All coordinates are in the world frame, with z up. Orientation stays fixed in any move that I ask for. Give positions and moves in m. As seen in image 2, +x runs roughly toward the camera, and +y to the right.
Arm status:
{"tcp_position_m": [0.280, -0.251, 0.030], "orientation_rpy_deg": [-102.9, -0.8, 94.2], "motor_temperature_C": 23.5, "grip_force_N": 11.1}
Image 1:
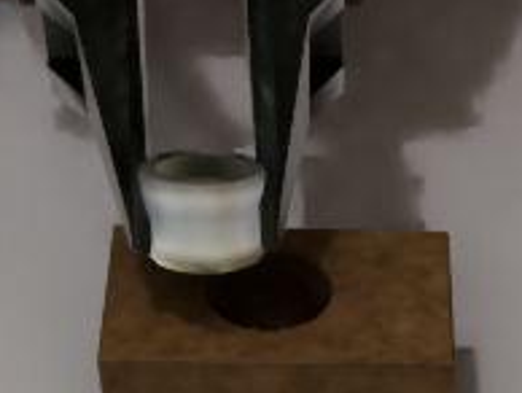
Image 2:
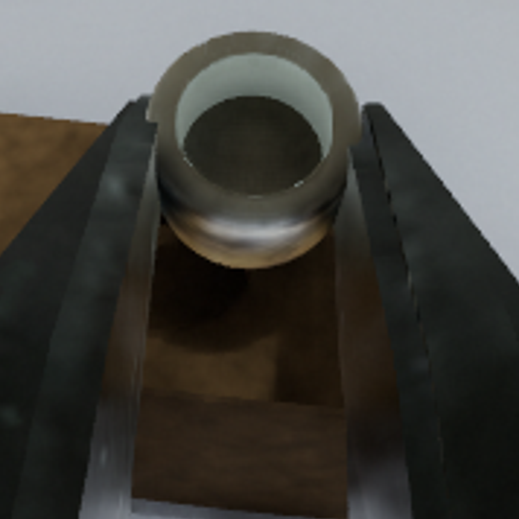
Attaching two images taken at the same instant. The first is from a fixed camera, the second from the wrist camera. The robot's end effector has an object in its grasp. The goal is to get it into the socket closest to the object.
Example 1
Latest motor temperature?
23.5 C
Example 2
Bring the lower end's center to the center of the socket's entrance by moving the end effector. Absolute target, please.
[0.282, -0.258, 0.024]
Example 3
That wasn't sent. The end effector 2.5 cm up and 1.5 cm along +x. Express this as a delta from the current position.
[0.015, 0.000, 0.025]
